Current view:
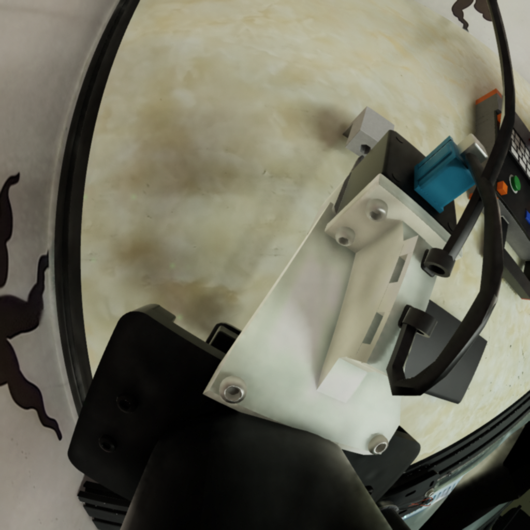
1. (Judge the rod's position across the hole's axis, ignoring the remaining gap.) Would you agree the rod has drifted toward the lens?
No

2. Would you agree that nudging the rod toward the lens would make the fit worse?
No

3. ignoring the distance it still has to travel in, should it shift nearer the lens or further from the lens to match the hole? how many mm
nearer the lens, 2.3 mm
